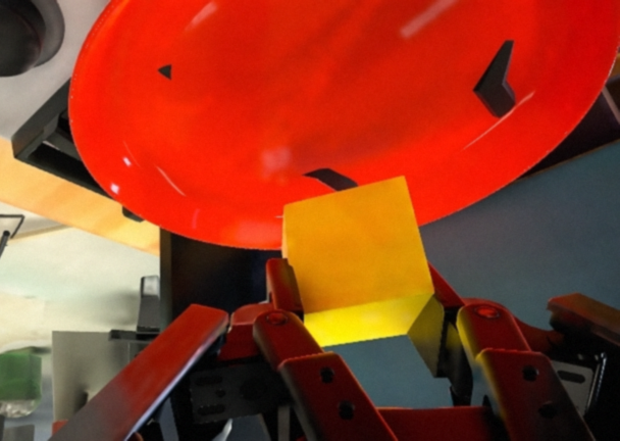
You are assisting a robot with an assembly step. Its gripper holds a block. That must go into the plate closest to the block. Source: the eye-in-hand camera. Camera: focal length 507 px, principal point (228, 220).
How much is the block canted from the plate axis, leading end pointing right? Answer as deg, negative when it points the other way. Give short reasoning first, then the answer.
Leading end at (336, 215)
30 mm back along its center line: (349, 294)
If it were straight, that would be at (351, 298)
The difference has a component of 1.6 px left
At about 3.28 px/mm, that's 1.6 / 3.28 = 0.5 mm
Its tail end leans asin(0.5 / 30) = 1° that way, so its leading end points right
=> 1

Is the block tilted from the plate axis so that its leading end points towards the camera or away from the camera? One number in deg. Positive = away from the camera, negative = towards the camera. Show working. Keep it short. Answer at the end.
If it were straight, the block would be seen about 62° from end-on
It's seen about 56° from end-on
Its tail end leans 62 - 56 = 6° towards the camera, so its leading end points away from the camera
=> 6

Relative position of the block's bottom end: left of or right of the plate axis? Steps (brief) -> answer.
Leading end at (336, 215), plate at (327, 142)
Gap along the axis ≈ 30.1 mm
Pushed straight in, it lands at (324, 145)
Its miss has a component of 3.9 px left
Scale that way ≈ 2.76 px/mm
Offset = 3.9 / 2.76 = 1.4 mm
=> Left
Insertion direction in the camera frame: [-0.05, -0.87, 0.48]
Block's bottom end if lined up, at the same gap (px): (340, 212)
